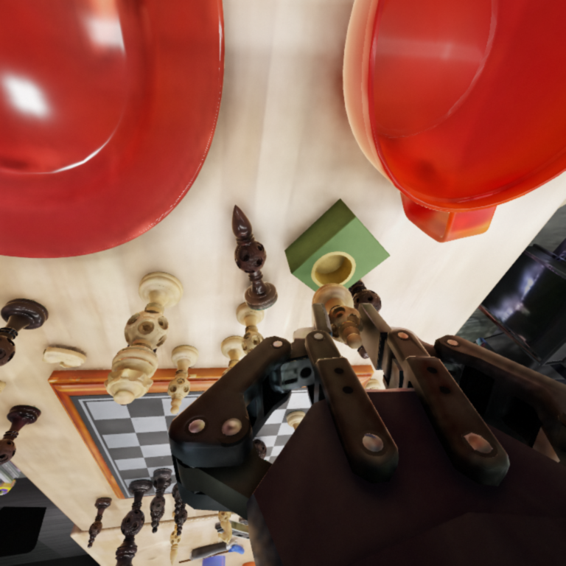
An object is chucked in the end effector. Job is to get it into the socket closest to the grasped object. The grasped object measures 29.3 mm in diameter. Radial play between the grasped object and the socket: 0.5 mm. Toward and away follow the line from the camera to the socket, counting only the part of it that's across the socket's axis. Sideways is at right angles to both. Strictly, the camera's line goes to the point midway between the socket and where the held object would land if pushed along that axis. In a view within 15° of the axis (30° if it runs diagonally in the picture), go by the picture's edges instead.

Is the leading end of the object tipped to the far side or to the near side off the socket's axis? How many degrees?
far side, 25°
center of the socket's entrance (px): [333, 270]
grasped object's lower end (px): [331, 302]
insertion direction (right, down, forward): [-0.14, -0.61, 0.78]
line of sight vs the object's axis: 21°
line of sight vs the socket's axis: 40°
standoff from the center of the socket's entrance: 28.6 mm
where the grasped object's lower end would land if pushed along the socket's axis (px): [321, 278]
